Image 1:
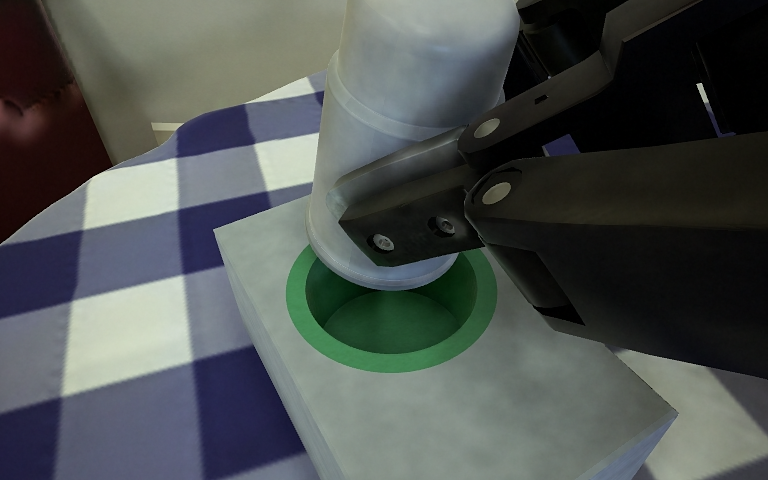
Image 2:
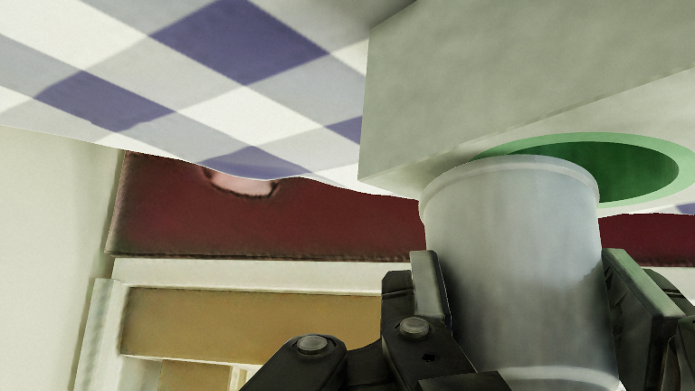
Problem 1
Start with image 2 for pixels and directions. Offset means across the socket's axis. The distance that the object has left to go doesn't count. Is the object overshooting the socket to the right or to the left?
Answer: left
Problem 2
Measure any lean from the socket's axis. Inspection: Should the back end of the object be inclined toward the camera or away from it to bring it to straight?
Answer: The back end should be inclined 10.7° away from the camera.
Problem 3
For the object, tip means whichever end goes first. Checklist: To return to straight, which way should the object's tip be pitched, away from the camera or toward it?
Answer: The tip should be pitched 10.7° toward the camera.
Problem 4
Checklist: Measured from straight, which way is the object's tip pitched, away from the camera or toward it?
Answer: The tip is pitched 10.7° away from the camera.
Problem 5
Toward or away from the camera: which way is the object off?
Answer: Away from the camera
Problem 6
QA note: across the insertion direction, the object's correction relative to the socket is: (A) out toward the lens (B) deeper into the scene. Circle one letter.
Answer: A
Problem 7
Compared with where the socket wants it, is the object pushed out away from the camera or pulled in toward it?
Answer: Pushed out
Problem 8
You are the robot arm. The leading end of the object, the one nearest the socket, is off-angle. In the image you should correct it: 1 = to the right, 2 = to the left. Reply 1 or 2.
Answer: 1
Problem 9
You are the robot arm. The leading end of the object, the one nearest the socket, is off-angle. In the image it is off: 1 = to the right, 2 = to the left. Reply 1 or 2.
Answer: 2
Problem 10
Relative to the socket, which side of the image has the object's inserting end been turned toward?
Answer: Left
